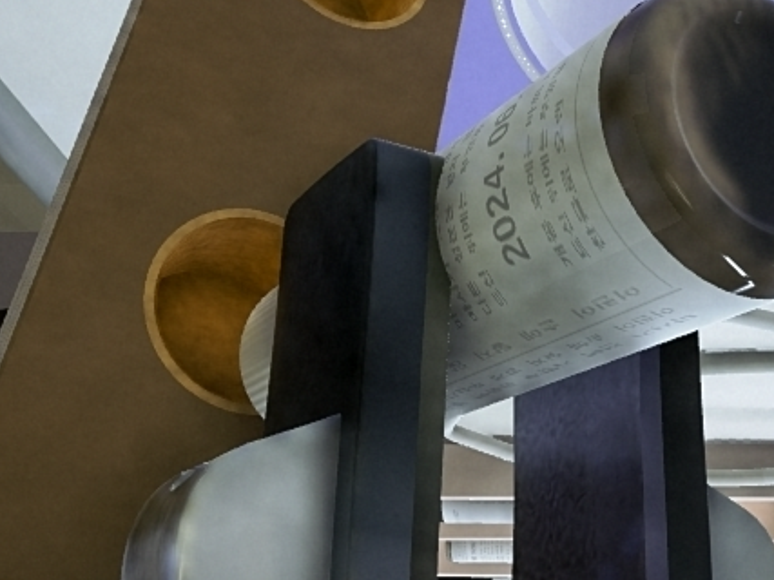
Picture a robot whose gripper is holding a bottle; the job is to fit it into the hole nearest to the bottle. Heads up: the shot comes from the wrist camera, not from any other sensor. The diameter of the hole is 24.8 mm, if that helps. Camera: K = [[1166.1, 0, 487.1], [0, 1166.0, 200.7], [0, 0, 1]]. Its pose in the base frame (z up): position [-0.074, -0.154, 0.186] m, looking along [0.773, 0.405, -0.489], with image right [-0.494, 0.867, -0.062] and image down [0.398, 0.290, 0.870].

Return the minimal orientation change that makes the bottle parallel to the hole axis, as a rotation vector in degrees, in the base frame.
[0, -4, 2]

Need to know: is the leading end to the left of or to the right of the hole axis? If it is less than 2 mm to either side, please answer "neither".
right

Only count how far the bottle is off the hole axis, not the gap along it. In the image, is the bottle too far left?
No

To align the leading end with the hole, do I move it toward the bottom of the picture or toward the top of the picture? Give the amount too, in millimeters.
up, 7.1 mm

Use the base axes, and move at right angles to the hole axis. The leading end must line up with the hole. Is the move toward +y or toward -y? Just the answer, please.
-y

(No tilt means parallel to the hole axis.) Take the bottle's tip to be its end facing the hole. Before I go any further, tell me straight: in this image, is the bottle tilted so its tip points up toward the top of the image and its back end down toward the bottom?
Yes

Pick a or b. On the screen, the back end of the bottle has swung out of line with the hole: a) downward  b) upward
a

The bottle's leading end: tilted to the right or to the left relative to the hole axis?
left

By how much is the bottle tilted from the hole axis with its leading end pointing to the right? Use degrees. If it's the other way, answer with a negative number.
-2
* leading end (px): (318, 362)
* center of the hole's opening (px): (253, 308)
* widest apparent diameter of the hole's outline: 199 px
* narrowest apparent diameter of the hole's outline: 179 px
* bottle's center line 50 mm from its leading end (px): (546, 239)
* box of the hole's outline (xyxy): [153, 217, 344, 405]
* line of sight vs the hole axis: 27°
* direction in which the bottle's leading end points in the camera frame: [-0.52, 0.33, 0.79]

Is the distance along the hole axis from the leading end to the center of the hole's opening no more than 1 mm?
no
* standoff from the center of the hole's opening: 4.2 mm
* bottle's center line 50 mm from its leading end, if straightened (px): (532, 199)
